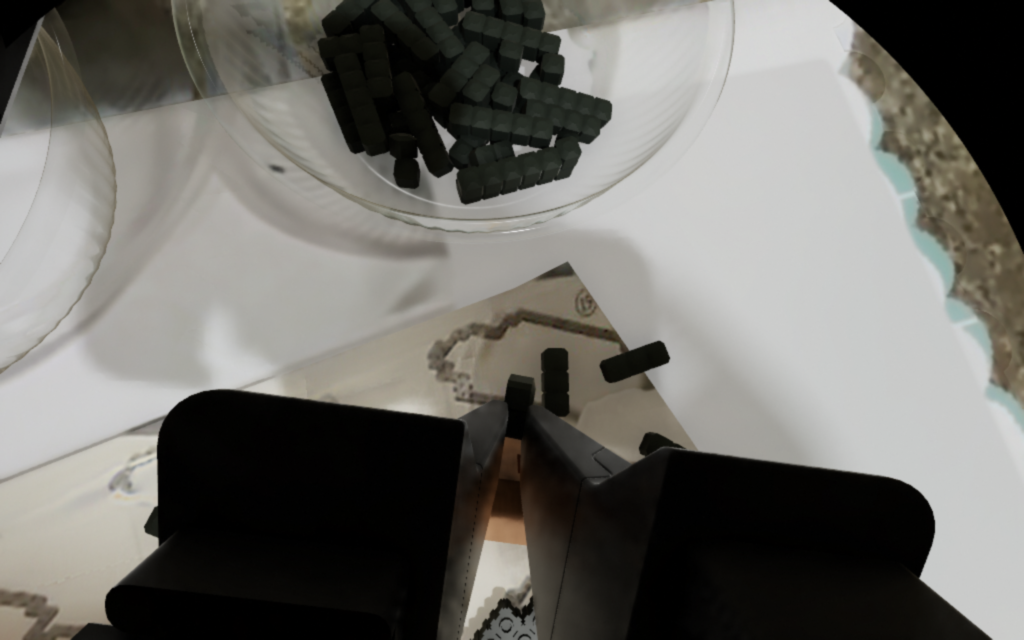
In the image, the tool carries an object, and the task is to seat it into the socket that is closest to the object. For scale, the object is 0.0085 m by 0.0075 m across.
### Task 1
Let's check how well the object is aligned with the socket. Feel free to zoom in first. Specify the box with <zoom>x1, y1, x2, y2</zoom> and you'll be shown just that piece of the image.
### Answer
<zoom>420, 360, 600, 540</zoom>
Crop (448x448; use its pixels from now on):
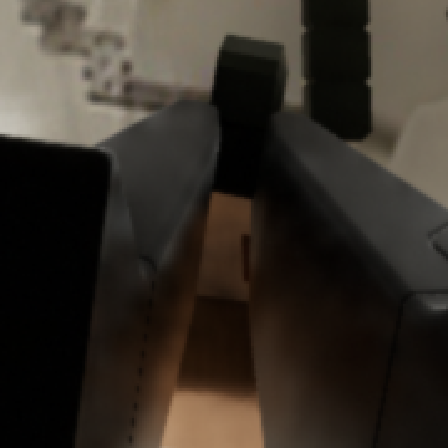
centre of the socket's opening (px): (283, 262)
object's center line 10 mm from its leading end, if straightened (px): (248, 98)
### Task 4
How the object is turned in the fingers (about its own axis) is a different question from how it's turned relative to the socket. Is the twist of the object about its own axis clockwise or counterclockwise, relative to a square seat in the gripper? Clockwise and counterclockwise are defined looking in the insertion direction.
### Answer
clockwise
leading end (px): (234, 183)
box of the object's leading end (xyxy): [196, 162, 267, 205]
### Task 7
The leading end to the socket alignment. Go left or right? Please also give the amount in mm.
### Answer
right, 6.8 mm
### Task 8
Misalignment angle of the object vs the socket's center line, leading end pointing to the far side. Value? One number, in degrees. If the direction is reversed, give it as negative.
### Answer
0
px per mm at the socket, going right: 9.2
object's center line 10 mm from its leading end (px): (248, 98)
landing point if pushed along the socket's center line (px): (224, 243)
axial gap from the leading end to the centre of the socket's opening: 7.2 mm
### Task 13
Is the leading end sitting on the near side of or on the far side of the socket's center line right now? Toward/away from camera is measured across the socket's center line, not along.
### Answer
far side
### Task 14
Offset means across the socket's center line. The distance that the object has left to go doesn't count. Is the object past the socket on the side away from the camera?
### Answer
Yes
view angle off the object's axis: 65°
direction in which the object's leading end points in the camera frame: [-0.15, 0.97, 0.18]
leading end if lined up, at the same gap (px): (294, 201)
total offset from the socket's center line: 7.0 mm
